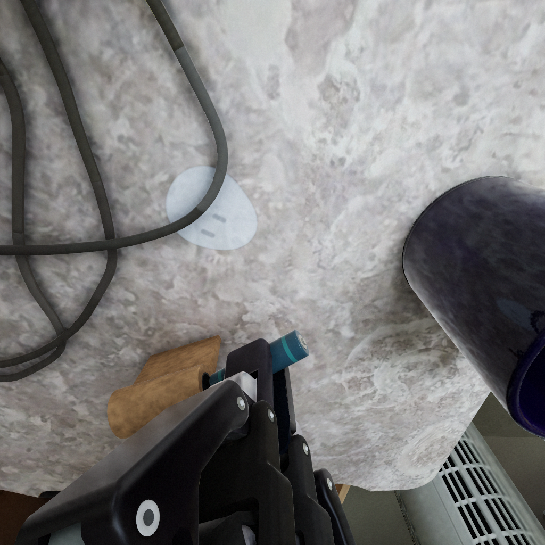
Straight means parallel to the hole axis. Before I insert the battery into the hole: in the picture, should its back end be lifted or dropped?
Dropped

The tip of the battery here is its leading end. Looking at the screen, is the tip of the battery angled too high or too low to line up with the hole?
Too low

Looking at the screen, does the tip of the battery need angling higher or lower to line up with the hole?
Higher

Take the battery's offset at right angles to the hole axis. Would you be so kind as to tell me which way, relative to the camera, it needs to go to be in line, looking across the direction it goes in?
Away from the camera

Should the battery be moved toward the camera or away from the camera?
away from the camera

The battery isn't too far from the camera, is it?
No, it isn't.

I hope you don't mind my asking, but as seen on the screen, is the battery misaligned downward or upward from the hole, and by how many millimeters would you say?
Downward, 0.8 mm

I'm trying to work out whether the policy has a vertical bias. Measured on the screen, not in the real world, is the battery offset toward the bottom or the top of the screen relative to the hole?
Bottom

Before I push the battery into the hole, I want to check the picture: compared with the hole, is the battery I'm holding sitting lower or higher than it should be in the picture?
lower

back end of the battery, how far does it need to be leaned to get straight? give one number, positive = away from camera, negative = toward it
+10°

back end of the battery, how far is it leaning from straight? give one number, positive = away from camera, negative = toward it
-10°
